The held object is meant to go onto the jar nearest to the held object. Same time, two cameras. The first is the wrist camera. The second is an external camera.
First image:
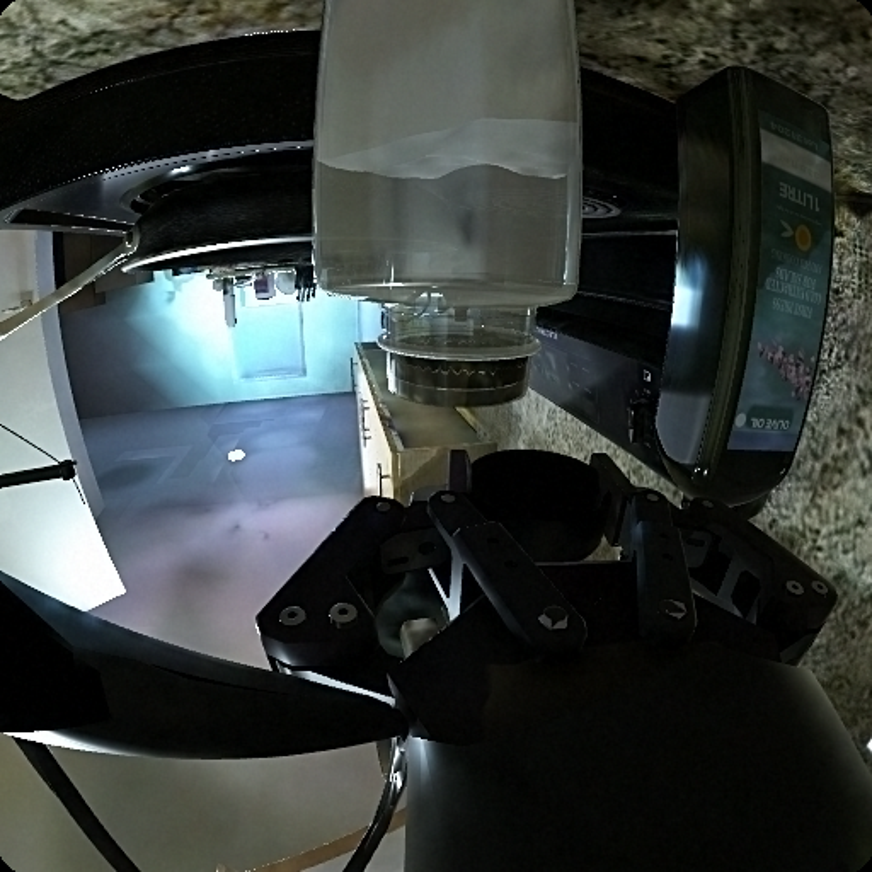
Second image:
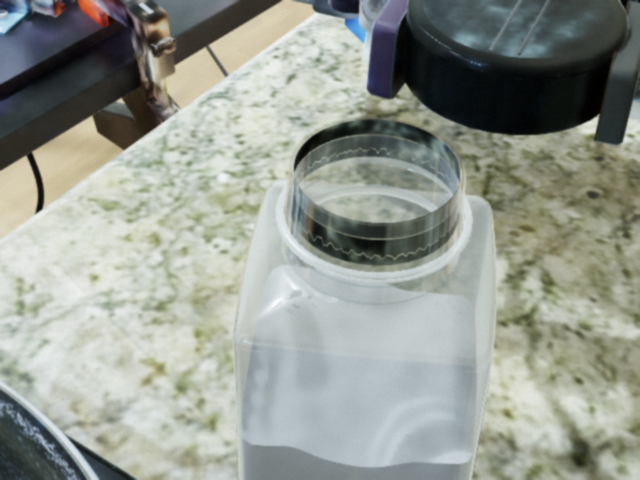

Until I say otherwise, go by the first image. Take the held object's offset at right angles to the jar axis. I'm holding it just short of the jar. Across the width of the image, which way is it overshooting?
To the right.
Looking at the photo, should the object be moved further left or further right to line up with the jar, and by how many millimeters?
Further left, 31.4 mm
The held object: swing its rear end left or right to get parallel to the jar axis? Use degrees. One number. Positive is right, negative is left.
1
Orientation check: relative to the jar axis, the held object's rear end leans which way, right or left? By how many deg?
1° left
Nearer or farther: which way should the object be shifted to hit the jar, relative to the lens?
Farther
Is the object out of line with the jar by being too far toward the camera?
Yes
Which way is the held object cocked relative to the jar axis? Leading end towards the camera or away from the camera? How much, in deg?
1° away
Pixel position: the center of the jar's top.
(458, 385)
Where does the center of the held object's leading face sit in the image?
(539, 479)
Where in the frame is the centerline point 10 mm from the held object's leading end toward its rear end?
(535, 503)
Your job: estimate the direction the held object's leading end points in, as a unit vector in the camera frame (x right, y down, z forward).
[0.02, -0.92, -0.38]
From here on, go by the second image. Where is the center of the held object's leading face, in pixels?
(508, 74)
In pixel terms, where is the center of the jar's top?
(377, 168)
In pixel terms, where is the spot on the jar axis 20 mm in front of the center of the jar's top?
(381, 108)
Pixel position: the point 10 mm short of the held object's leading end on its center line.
(512, 40)
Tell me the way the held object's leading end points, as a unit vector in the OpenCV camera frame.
[-0.01, 0.76, 0.65]
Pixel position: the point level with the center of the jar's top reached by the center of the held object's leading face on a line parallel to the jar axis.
(493, 168)
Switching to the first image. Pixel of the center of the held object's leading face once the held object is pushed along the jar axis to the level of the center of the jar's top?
(549, 397)
